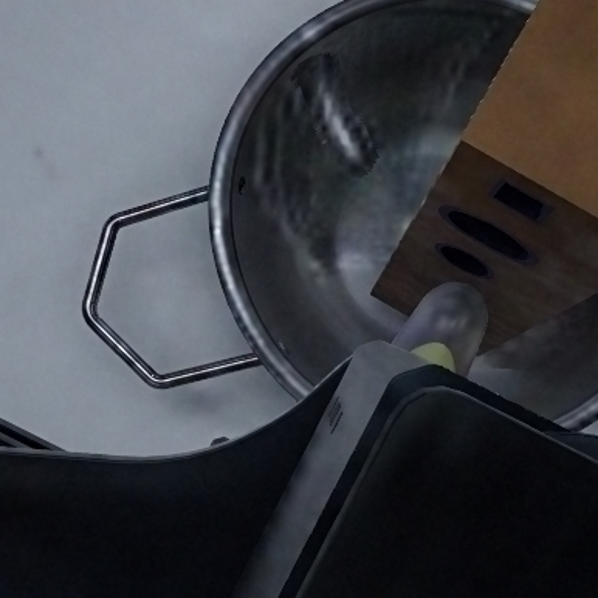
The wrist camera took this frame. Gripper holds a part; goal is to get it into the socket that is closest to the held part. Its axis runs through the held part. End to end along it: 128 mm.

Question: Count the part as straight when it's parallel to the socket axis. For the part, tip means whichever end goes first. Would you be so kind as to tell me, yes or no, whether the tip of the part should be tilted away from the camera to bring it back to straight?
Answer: Yes

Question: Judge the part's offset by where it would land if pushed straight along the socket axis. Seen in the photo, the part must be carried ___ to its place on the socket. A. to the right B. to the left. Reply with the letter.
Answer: B

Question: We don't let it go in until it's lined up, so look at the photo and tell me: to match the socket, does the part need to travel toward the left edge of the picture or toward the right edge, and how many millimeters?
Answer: Toward the left edge, 1 mm

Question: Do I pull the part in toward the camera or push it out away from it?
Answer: Pull it in toward the camera, 5 mm.

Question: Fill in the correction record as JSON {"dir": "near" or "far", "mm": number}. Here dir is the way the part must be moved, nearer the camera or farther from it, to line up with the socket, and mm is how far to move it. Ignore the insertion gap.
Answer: {"dir": "near", "mm": 5}
